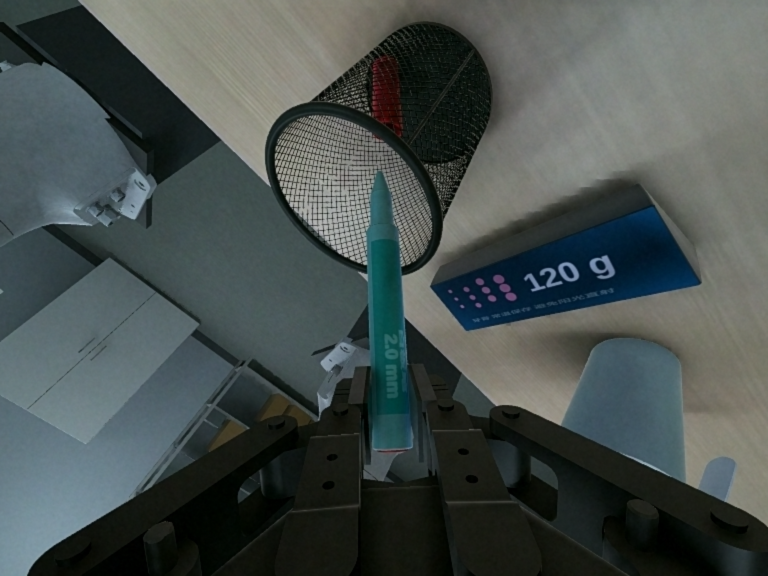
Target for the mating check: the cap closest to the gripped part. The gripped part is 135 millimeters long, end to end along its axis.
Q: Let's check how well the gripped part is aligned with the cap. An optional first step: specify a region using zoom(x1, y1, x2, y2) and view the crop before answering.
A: zoom(290, 120, 440, 270)
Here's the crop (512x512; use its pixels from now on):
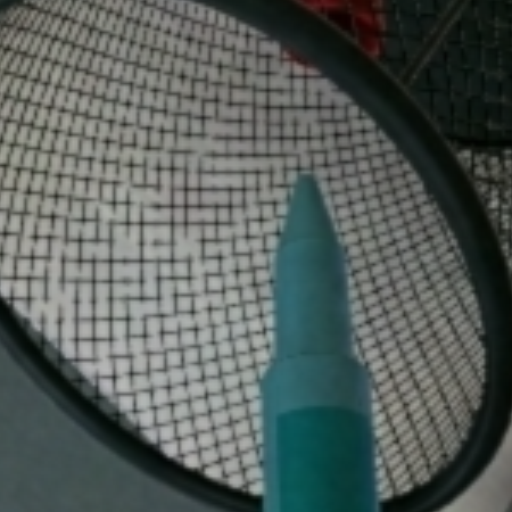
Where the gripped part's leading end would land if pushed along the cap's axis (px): (302, 44)
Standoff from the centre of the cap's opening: 0.024 m
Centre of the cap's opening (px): (332, 42)
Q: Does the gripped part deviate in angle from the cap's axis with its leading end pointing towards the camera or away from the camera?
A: Away
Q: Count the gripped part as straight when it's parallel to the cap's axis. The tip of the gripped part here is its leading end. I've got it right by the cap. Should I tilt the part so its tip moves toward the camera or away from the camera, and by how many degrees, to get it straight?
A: Tip toward the camera, 7°
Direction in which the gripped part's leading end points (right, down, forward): [-0.04, -0.94, 0.34]
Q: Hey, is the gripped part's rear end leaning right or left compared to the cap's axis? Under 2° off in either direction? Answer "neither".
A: neither
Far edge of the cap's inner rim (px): (332, 69)
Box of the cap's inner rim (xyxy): [289, 13, 375, 69]
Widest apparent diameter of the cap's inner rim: 87 px
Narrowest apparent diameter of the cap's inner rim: 56 px
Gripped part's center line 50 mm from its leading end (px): (320, 471)
